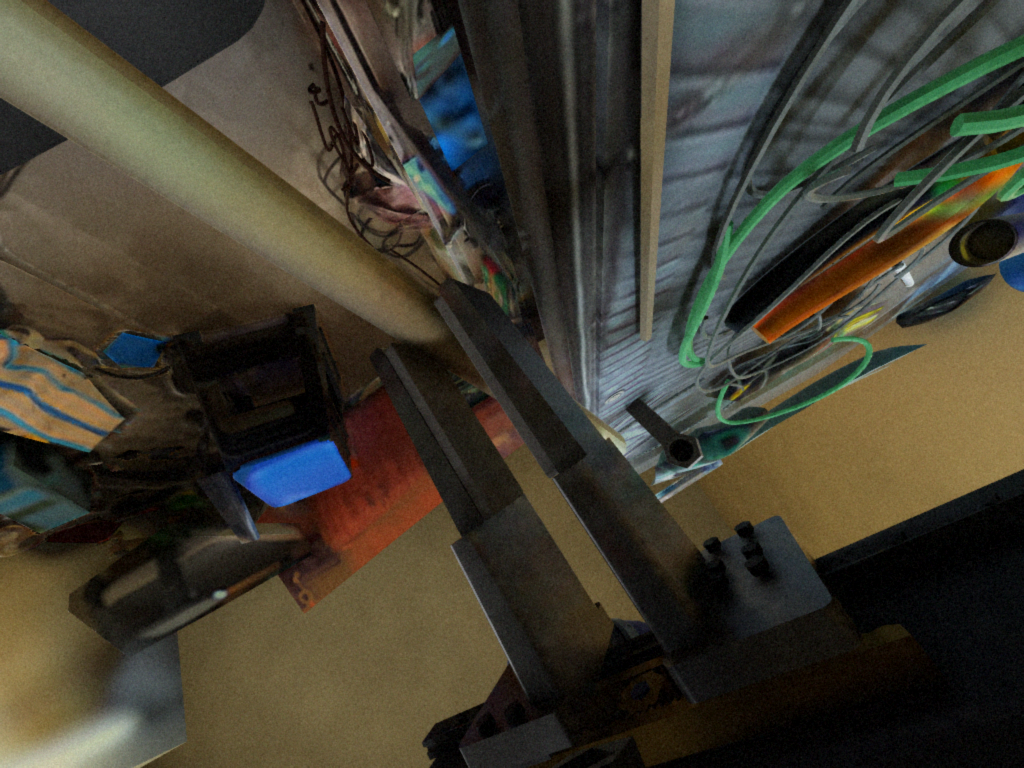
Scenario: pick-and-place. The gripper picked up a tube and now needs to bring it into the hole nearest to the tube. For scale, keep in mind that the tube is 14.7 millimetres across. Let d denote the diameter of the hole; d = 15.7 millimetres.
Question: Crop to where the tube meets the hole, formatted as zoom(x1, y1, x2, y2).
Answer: zoom(560, 370, 700, 510)
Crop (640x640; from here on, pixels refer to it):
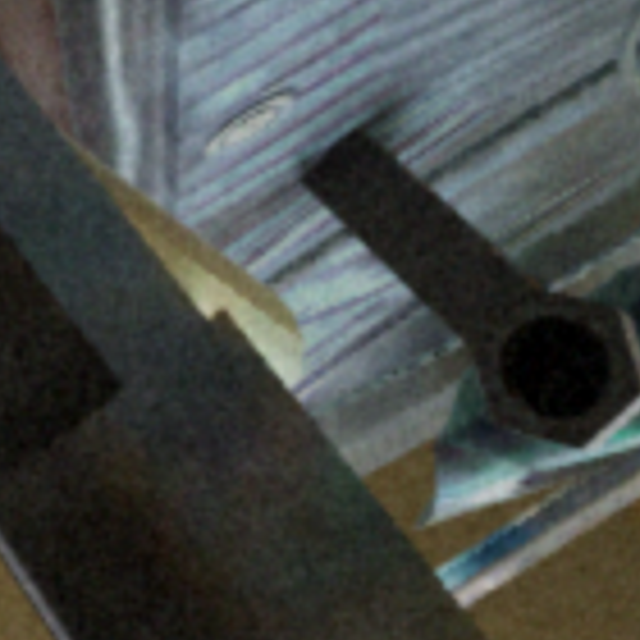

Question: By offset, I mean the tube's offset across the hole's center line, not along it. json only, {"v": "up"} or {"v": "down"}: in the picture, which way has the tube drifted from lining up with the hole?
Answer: {"v": "down"}

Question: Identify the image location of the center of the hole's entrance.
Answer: [554, 366]

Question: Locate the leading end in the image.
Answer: [232, 360]

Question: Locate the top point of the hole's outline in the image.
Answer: [549, 314]

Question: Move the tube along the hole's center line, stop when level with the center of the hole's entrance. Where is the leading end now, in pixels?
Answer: [462, 392]

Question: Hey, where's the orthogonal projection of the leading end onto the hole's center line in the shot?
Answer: [382, 315]
